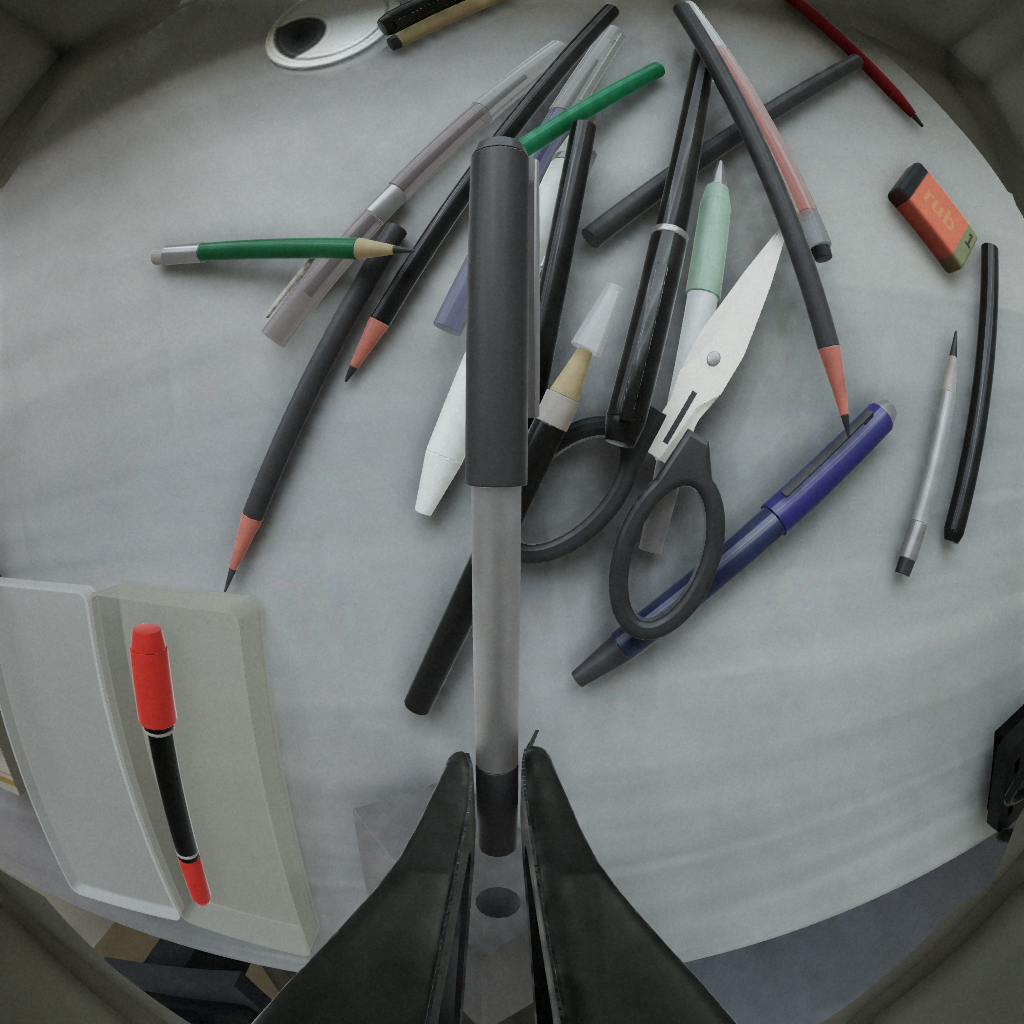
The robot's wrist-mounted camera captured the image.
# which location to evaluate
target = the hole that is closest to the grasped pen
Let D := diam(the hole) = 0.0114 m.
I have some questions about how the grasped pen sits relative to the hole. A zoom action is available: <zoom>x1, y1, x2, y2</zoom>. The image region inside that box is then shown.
<zoom>340, 670, 650, 980</zoom>
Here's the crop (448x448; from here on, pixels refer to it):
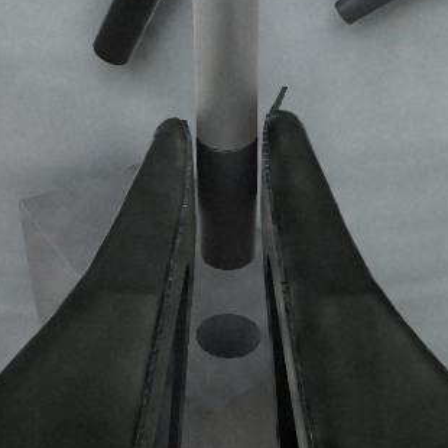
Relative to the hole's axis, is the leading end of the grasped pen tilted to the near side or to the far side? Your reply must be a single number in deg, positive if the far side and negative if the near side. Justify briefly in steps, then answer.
If it were straight, the grasped pen would be seen about 48° from end-on
It's seen about 45° from end-on
Its back end leans 48 - 45 = 3° to the near side, so its leading end points to the far side
So: 3
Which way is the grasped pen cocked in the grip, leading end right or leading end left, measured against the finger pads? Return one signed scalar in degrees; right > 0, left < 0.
0
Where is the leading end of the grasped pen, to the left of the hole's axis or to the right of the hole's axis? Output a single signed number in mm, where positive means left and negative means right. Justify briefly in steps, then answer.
Leading end at x=228, y=252, hole at x=228, y=335
Gap along the axis ≈ 24.7 mm
Pushed straight in, it lands at x=227, y=351
Its miss has a component of 1.3 px left
Scale that way ≈ 5.9 px/mm
Offset = 1.3 / 5.9 = 0.2 mm
So: 0.2
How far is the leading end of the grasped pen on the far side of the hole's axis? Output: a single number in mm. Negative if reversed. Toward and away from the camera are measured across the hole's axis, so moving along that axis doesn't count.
-4.0
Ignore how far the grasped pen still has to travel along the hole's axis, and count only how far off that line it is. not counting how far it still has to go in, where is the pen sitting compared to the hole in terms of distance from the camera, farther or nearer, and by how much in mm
nearer, 4.0 mm
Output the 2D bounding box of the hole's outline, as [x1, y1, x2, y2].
[195, 313, 261, 358]
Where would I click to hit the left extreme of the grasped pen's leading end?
x=199, y=251
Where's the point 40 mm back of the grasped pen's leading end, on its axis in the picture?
x=226, y=31
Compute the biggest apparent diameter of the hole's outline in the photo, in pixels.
65 px
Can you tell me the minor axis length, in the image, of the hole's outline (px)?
44 px
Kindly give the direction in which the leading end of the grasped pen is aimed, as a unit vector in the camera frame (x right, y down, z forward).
[-0.01, 0.99, 0.15]
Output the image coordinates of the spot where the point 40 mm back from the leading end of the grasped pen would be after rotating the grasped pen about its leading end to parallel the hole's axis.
x=231, y=23
